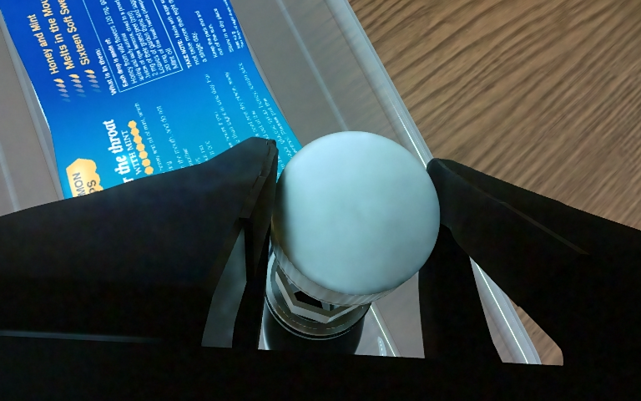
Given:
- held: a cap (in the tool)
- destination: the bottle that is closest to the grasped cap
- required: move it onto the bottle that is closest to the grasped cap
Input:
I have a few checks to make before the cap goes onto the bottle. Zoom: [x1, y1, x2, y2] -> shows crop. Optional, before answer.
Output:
[210, 60, 480, 330]
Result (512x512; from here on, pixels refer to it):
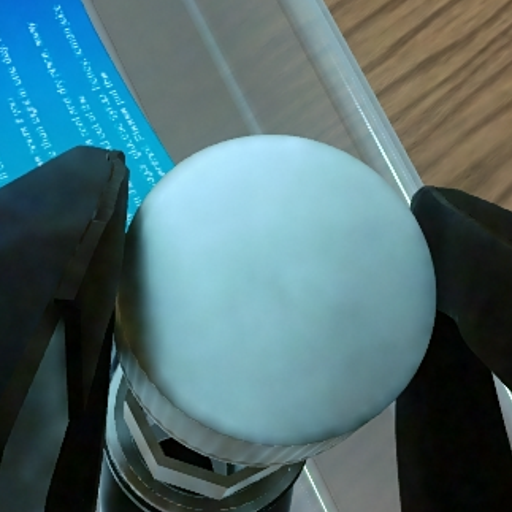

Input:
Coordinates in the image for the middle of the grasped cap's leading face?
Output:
(257, 321)

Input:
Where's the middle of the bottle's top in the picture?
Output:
(219, 392)

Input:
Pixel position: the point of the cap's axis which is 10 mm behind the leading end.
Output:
(271, 297)

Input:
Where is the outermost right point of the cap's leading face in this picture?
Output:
(398, 324)

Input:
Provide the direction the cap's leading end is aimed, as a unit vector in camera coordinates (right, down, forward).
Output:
[-0.08, 0.28, 0.96]

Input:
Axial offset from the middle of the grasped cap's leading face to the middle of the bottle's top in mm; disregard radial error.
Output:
Unclear from nearly end-on: roughly 17 to 31 mm. A look from the side would settle it.

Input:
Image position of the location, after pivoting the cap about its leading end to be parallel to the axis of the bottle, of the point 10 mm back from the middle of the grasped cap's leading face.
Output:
(271, 291)

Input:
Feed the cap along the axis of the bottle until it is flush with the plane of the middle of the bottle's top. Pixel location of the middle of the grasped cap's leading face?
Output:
(228, 384)

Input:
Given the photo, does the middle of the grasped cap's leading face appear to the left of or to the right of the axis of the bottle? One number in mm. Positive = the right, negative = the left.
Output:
+1.1

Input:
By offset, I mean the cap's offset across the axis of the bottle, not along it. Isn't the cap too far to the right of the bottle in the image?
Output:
Yes

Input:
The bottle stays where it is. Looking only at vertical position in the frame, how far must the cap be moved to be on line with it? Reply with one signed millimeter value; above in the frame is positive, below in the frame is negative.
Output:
-1.2 mm

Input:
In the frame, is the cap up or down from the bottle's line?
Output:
It's up from the line in the frame.

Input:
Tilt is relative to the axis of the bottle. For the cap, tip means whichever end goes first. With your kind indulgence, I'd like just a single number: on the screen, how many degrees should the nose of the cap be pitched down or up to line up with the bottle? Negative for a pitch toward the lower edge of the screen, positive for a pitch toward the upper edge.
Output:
-3°

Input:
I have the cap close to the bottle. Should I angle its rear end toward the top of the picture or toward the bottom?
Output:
Top
